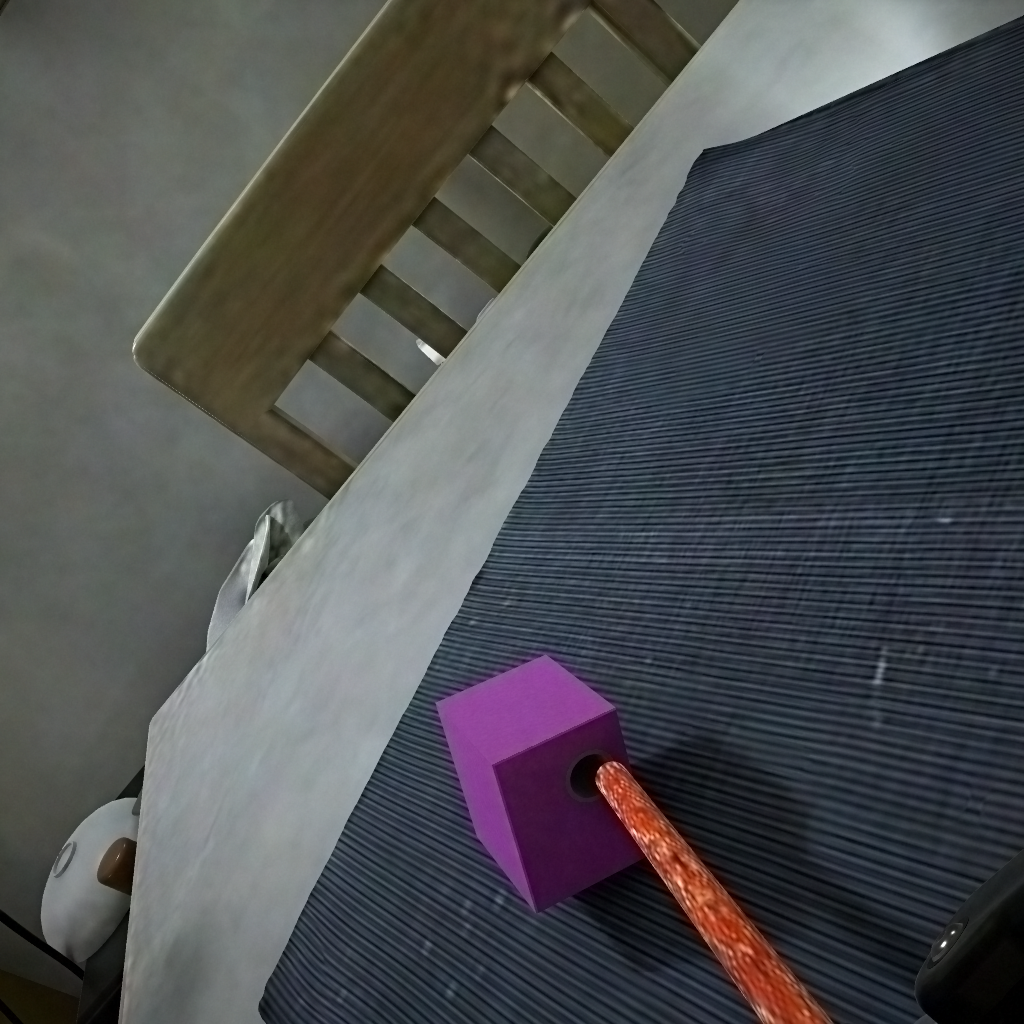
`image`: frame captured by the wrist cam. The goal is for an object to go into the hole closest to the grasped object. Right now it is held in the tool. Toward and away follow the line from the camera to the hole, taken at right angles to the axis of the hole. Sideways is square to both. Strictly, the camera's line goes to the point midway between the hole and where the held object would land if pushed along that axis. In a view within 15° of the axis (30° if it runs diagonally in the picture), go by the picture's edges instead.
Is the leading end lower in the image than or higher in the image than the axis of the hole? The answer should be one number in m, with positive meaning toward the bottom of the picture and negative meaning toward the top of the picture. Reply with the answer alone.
-0.0033
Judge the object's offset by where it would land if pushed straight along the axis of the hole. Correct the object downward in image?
Yes
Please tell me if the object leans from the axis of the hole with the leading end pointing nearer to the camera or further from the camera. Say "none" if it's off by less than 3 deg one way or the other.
further
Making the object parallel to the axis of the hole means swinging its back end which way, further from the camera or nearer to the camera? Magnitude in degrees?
further, 14.9 deg
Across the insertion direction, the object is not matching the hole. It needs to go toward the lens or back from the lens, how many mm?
Back from the lens, 3.1 mm.
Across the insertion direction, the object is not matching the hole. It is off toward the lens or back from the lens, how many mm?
Toward the lens, 3.1 mm.
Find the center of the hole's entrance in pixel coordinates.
(591, 776)
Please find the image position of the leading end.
(611, 777)
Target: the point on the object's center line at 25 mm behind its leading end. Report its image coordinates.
(637, 812)
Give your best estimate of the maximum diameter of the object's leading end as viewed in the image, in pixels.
34 px
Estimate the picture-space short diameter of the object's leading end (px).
31 px
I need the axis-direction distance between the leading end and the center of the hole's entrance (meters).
0.0107 m
